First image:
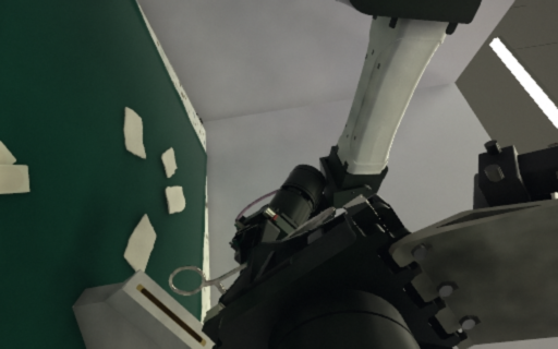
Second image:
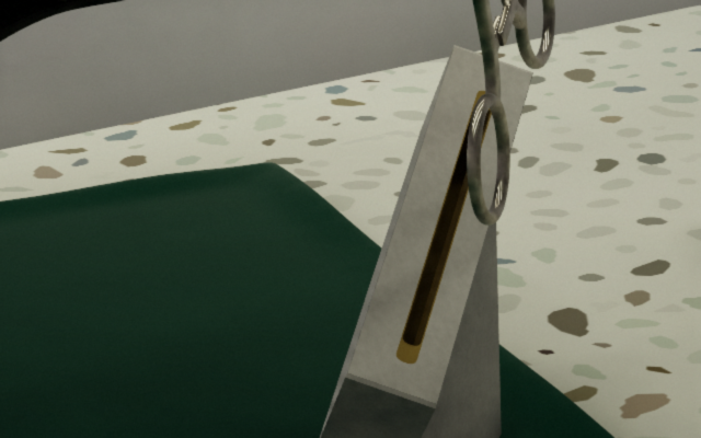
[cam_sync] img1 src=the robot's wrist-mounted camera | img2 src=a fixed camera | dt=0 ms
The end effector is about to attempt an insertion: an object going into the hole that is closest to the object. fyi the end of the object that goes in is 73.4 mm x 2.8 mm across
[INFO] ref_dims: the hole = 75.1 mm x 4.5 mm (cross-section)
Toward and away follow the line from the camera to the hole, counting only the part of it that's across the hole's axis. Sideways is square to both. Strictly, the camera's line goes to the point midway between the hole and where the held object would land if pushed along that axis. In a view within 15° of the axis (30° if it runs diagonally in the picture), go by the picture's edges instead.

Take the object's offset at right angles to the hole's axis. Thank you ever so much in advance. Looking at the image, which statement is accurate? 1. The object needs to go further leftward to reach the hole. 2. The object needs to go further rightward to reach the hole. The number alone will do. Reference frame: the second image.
1

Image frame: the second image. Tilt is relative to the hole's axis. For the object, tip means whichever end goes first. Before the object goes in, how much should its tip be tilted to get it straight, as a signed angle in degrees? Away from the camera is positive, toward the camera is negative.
+2°

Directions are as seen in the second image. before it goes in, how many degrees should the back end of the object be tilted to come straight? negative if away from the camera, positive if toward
+2°

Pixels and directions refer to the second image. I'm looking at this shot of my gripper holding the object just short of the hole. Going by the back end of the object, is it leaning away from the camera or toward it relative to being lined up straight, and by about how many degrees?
Away from the camera, 2°

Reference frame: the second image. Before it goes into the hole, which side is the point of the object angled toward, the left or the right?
It's angled toward the right.

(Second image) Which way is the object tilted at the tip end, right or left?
Right

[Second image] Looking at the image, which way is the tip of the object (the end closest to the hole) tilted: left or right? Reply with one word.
right
